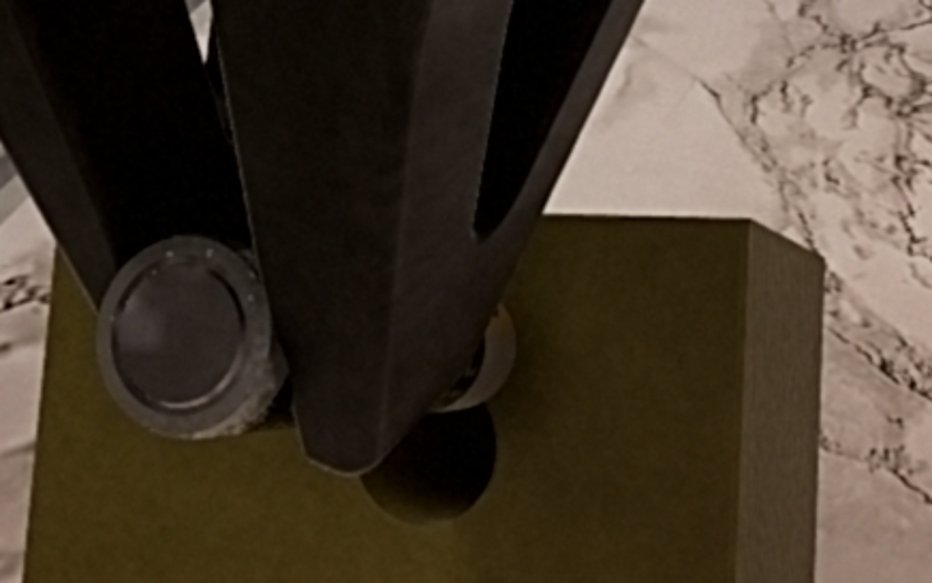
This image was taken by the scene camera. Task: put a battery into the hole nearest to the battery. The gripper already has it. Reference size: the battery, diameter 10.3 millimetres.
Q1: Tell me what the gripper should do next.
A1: Tilt the battery's rear end 5 degrees further from the camera, pivoting on its leading end. Move the battery 8 mm toward the bottom of the picture and 5 mm further from the camera. Then guide it straight in.
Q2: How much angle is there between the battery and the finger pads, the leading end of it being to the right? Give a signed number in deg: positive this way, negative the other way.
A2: 0
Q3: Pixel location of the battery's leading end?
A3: [460, 345]
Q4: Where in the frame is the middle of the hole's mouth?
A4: [423, 444]
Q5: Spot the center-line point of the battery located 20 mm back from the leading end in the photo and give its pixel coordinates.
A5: [361, 341]
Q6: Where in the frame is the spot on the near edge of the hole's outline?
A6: [496, 440]
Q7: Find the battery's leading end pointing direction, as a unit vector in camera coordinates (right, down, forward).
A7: [0.28, 0.13, 0.95]
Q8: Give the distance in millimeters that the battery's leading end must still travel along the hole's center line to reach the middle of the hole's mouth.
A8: 2 mm
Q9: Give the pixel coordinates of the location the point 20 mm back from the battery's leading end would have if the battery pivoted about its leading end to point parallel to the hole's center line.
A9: [338, 342]
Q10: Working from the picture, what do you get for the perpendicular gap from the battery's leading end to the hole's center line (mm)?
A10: 9
